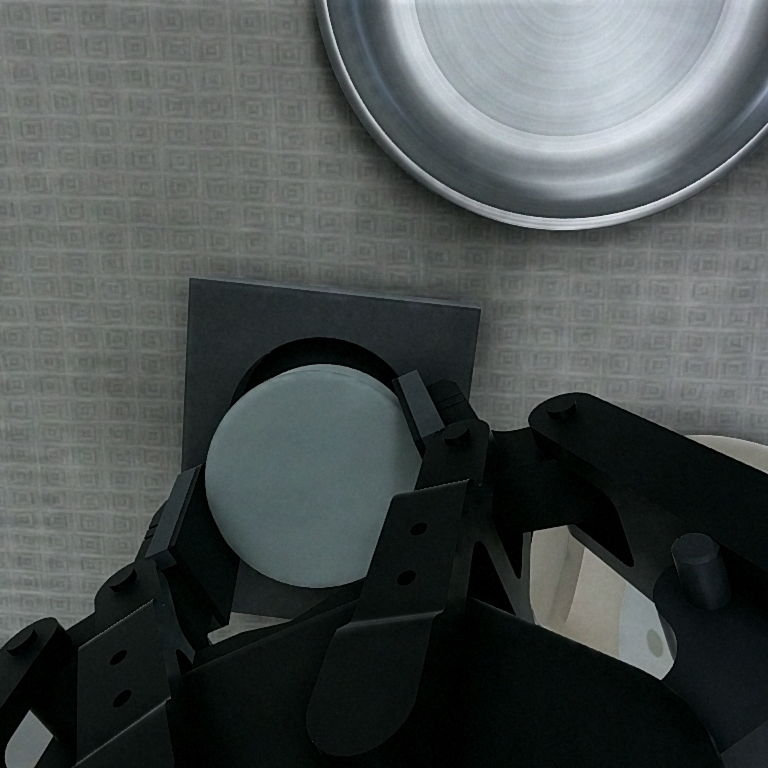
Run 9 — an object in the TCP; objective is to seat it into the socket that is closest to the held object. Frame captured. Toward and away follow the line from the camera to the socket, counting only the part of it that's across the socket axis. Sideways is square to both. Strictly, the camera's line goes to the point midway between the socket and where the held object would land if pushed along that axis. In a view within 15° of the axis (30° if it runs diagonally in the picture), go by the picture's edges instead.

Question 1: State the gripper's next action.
Tilt the object's tail end 6 degrees away from the camera, pivoting on its leading end. Shift the object 0.0041 m left and 0.0038 m towards the camera. Then guide it straight in.
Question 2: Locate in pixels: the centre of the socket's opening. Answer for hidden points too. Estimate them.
(322, 432)
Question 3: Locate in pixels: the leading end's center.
(324, 460)
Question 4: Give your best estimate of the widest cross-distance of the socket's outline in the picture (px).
192
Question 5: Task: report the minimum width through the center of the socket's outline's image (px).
183
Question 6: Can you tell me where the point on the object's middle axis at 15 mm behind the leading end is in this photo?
(318, 474)
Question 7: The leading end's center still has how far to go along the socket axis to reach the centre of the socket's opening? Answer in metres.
0.0090 m
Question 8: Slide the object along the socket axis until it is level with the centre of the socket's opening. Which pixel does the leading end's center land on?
(329, 451)
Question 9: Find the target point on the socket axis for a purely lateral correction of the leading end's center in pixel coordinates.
(317, 441)
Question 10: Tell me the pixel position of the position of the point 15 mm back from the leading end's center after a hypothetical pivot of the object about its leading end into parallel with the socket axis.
(315, 479)
